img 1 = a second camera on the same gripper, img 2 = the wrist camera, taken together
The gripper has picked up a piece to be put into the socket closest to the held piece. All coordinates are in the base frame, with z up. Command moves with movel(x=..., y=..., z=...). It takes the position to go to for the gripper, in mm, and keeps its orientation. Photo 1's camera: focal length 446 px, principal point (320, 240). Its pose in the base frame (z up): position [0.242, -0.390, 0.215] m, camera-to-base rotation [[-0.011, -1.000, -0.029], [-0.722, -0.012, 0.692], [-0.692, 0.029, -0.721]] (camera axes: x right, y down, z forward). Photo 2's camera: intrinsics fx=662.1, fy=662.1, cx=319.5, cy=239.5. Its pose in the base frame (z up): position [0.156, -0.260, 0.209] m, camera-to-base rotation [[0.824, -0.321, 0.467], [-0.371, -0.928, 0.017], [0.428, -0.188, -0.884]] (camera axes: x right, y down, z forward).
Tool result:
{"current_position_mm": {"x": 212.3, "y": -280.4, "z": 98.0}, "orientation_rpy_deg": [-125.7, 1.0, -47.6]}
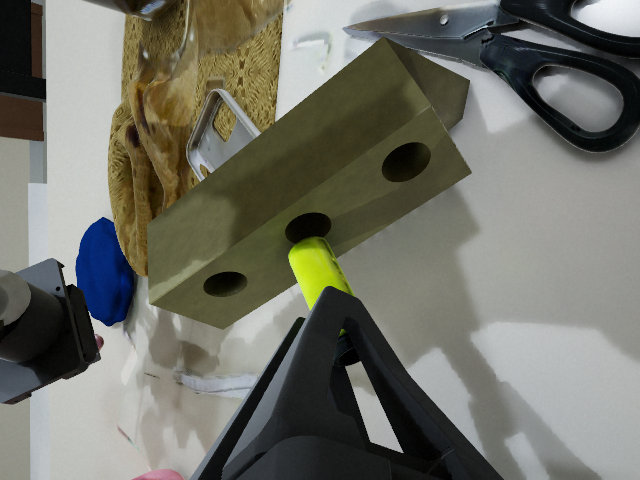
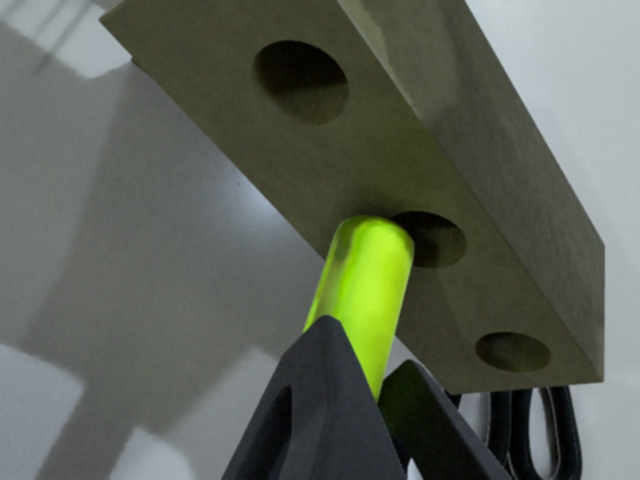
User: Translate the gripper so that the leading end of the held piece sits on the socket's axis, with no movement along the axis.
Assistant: movel(x=218.9, y=-286.4, z=102.4)
